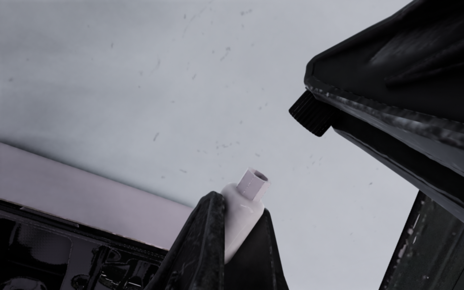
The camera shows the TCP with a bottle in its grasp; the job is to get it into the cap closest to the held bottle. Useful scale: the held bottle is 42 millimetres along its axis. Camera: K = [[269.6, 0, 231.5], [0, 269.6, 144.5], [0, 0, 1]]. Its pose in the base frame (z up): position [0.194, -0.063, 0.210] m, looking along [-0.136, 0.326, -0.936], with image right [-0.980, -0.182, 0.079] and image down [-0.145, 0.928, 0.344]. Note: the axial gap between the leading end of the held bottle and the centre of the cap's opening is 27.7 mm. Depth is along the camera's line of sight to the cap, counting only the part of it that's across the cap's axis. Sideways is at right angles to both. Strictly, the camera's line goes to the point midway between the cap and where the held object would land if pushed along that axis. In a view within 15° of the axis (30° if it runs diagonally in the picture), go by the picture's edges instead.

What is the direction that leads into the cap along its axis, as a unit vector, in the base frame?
[-0.42, -0.90, 0.11]

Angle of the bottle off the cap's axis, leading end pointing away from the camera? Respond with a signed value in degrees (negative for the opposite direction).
7

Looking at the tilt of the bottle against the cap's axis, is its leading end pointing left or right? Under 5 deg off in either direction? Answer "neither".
Left

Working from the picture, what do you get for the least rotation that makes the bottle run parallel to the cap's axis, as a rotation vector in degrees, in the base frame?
[-9, 4, -4]

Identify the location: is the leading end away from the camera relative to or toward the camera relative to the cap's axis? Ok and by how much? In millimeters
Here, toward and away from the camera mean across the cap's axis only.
Hard to tell from this view: probably between 5.0 mm toward and 8.0 mm away. I'd look again from closer, or from another side.
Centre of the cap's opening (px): (304, 123)
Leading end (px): (259, 175)
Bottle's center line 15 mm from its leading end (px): (240, 203)
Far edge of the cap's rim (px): (305, 122)
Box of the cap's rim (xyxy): [290, 112, 317, 135]
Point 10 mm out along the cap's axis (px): (286, 142)
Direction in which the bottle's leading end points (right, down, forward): [0.51, -0.83, -0.21]
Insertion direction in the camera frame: [0.59, -0.73, -0.34]
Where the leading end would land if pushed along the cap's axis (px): (304, 124)
